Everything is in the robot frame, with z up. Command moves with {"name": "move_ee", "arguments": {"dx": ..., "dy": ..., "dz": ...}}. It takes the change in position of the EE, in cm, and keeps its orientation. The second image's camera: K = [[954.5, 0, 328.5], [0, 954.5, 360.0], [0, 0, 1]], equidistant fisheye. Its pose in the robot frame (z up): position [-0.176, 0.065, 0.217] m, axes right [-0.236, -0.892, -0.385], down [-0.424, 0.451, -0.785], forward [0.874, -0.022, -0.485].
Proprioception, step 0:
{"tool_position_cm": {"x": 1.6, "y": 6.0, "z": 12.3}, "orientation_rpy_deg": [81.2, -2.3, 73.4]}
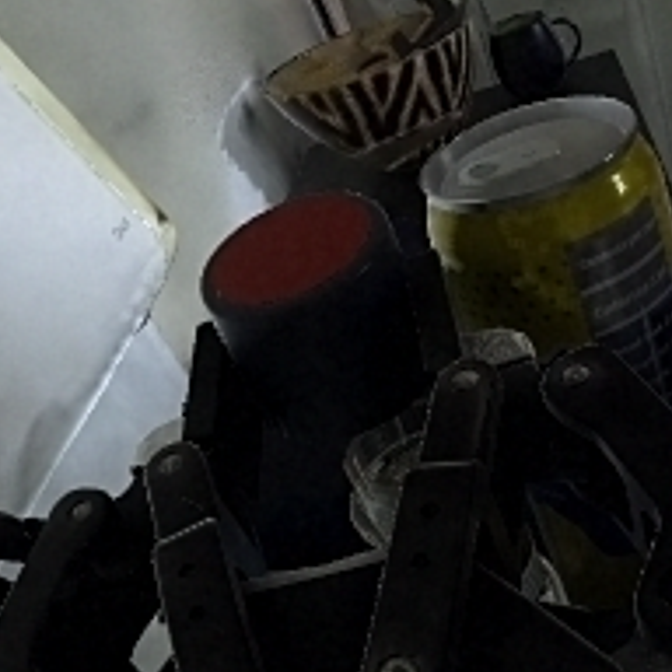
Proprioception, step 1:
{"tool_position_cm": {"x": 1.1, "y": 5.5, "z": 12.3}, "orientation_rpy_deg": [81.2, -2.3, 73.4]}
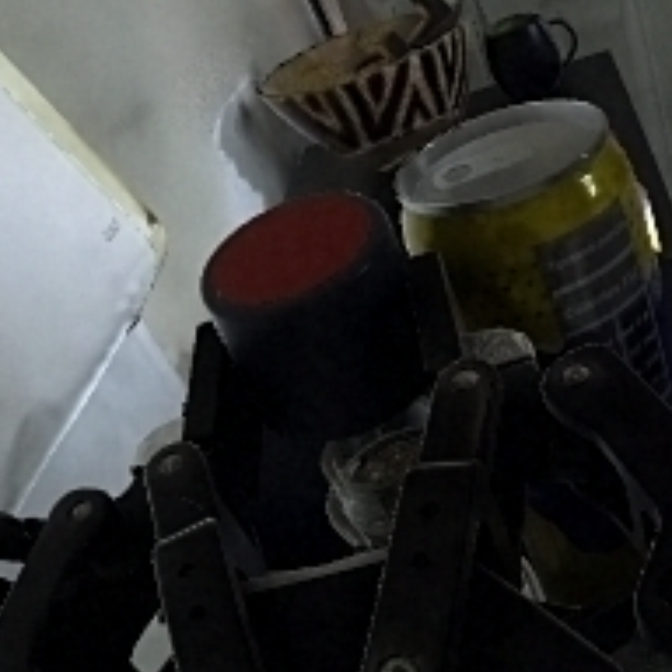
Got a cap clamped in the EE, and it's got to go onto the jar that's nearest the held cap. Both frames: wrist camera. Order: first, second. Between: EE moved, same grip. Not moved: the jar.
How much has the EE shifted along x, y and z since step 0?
{"x": -0.5, "y": -0.5, "z": 0.0}
